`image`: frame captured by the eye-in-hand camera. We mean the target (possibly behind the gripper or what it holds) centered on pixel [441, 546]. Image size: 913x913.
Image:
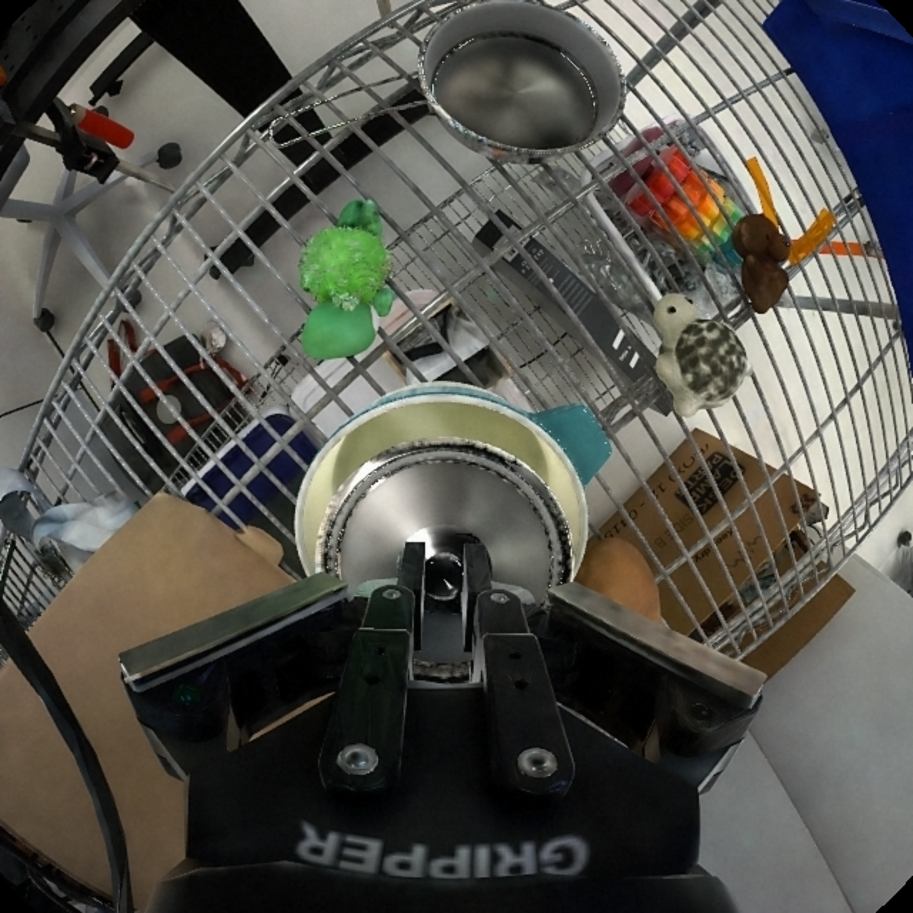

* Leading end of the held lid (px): x=444, y=568
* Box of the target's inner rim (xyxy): [299, 402, 582, 649]
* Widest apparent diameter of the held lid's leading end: 222 px
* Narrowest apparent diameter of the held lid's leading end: 212 px
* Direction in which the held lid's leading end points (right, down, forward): [-0.01, 0.00, 1.00]
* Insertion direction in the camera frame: [-0.05, -0.33, 0.94]
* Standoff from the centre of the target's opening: 16.2 mm
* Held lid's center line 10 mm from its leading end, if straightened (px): x=444, y=583
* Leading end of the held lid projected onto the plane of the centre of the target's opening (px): x=443, y=546
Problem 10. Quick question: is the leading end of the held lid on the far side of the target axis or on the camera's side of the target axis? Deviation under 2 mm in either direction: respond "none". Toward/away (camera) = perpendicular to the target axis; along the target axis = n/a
none
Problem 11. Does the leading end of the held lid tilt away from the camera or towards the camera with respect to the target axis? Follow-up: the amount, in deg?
19 degrees away
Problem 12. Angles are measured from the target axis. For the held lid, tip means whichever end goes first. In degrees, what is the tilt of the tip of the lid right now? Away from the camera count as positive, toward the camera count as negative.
+19°
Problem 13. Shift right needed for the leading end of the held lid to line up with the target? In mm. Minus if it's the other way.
-0.7
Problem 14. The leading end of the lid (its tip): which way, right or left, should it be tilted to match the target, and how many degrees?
Left, 2°
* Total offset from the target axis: 0.7 mm
